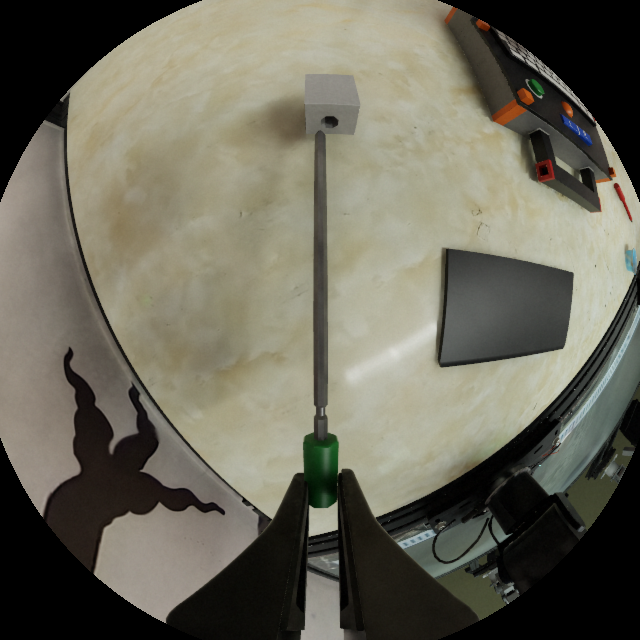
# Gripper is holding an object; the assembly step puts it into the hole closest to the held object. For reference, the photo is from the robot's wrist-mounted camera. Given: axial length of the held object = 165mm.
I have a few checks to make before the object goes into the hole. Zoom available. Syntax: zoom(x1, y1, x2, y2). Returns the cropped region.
zoom(270, 90, 370, 190)
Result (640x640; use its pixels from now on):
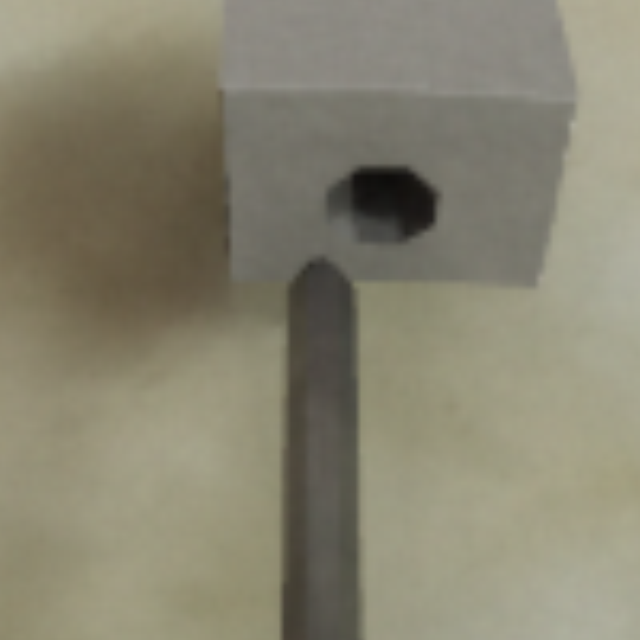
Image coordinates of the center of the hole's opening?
[381, 206]
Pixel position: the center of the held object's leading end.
[320, 265]
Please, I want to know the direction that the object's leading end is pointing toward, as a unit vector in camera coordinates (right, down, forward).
[0.00, -1.00, 0.05]
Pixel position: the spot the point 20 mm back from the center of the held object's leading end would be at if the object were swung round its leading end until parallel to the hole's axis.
[327, 448]
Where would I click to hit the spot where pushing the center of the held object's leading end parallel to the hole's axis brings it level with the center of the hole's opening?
[318, 220]
